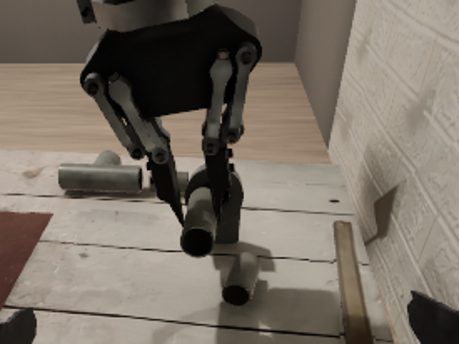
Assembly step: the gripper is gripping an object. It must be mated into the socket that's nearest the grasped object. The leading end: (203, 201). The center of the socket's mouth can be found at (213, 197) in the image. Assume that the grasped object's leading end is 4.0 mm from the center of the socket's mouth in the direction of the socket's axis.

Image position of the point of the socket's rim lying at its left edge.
(198, 196)
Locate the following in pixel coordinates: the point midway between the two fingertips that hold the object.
(202, 228)
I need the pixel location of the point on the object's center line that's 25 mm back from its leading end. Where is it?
(201, 213)
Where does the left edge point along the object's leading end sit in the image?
(189, 201)
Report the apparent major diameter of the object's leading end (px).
29
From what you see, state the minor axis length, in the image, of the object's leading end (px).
28
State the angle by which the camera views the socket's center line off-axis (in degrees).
11.3
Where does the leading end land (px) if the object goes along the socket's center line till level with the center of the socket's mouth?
(203, 200)
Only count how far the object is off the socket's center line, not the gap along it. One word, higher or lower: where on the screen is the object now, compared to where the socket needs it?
lower
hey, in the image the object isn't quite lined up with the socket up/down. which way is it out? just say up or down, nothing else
down
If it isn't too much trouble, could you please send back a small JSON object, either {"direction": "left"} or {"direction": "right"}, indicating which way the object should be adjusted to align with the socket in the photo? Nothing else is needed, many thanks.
{"direction": "right"}
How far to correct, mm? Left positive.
-7.5 mm
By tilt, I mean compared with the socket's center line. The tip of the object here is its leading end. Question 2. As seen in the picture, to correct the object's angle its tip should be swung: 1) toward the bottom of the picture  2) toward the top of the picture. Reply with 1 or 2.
1
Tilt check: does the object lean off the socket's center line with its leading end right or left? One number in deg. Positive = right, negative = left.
0.0
